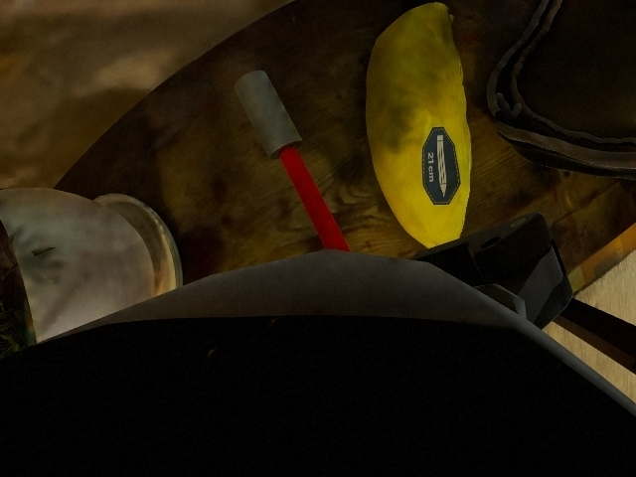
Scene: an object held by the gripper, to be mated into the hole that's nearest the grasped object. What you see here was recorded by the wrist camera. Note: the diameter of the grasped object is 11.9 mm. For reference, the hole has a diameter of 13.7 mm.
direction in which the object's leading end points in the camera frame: [-0.42, -0.84, 0.34]
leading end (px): (287, 151)
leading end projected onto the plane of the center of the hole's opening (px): (285, 148)
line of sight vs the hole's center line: 74 deg
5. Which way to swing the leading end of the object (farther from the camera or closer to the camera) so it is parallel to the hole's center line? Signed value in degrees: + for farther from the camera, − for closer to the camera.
-21
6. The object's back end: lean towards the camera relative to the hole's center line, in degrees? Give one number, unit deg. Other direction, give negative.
+21
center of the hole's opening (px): (286, 150)
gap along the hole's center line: 2.4 mm
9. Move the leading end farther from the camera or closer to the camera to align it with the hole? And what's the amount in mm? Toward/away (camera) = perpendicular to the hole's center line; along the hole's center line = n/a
Hard to tell from this view: somewhere between 0.0 mm and 11.0 mm farther. A closer look or another angle would help.
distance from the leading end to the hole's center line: 4.6 mm
